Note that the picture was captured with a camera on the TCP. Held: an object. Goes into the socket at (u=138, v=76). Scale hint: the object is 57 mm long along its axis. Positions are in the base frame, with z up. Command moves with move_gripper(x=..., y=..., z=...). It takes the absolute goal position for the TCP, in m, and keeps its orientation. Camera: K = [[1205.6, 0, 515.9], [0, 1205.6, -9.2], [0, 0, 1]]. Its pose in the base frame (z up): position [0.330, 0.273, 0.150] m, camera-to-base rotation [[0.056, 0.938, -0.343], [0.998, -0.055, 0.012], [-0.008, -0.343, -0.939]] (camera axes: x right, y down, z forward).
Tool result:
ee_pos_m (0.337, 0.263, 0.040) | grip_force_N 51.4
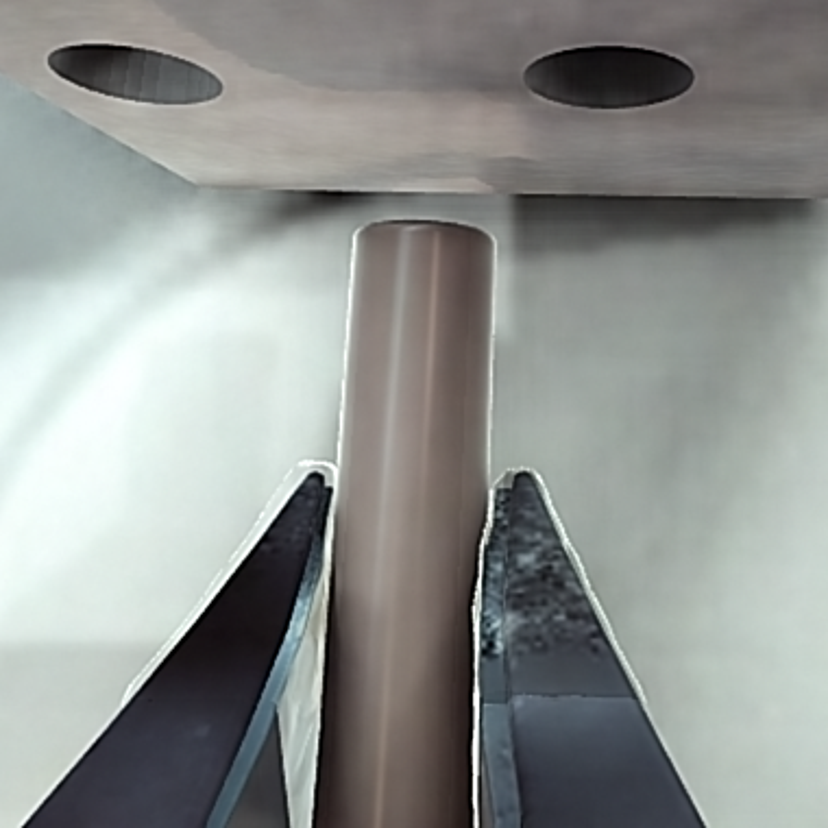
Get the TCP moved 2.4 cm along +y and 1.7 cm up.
move_gripper(x=0.337, y=0.287, z=0.057)
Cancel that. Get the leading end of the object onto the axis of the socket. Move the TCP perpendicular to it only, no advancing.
move_gripper(x=0.335, y=0.238, z=0.045)
